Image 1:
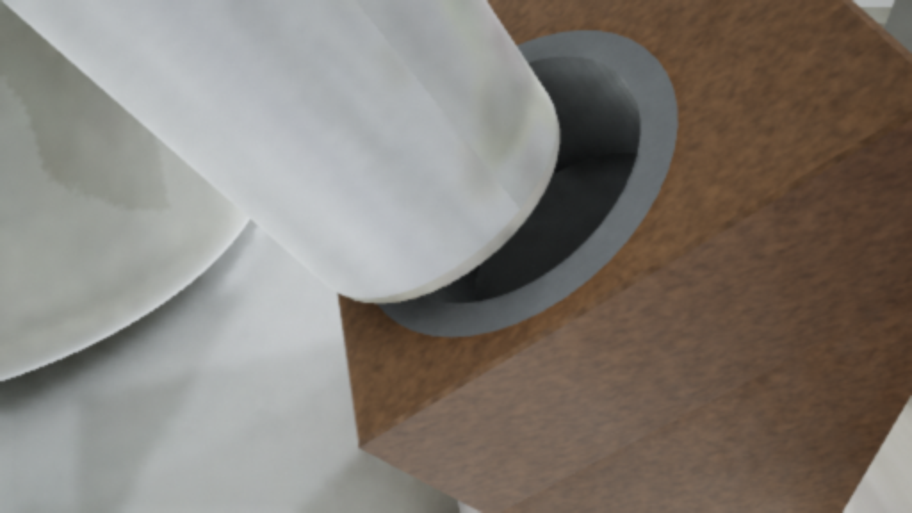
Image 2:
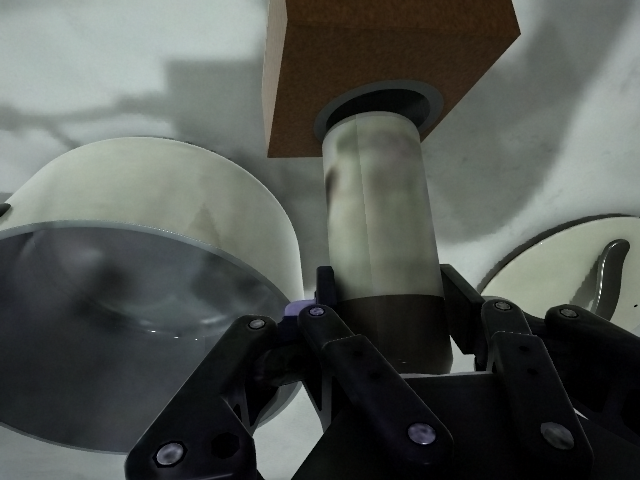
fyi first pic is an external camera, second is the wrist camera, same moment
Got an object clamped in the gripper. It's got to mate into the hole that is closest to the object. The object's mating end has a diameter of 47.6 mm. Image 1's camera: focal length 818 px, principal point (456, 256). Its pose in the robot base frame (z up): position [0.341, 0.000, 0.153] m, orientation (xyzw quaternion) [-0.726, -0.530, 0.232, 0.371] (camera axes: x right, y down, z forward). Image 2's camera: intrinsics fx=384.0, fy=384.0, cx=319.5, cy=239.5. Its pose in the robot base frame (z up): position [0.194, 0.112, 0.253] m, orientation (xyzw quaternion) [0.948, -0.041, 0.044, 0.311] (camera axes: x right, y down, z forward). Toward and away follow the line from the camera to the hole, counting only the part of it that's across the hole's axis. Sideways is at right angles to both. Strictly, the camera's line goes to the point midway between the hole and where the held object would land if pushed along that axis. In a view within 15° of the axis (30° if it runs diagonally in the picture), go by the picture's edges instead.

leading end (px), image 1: (440, 195)
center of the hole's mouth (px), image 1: (501, 172)
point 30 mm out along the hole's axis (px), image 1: (389, 53)
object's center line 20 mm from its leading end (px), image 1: (368, 111)
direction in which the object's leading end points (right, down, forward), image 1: [0.53, 0.59, 0.61]
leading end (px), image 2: (369, 138)
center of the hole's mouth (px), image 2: (377, 121)
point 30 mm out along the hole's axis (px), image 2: (387, 181)
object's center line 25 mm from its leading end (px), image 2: (373, 185)
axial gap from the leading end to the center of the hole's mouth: 3 mm
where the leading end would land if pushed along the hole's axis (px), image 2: (368, 132)
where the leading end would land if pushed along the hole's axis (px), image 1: (450, 204)

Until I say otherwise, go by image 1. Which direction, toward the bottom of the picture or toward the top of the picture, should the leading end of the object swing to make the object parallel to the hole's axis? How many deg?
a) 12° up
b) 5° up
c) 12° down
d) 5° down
b

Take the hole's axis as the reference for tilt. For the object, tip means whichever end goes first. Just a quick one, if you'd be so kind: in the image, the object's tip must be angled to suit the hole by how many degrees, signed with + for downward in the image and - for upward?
-5°

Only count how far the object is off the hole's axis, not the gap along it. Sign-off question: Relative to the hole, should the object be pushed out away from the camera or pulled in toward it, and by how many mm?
In toward the camera, 4 mm

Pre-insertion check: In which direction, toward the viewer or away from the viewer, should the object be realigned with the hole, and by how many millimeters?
Toward the viewer, 4 mm

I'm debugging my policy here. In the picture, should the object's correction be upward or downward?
Upward

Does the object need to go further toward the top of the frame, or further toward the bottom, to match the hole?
Further toward the top

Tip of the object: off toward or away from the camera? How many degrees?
Toward, 4°

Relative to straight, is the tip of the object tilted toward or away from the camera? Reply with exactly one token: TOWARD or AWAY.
TOWARD

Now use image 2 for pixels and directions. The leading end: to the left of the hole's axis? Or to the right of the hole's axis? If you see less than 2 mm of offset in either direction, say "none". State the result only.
left
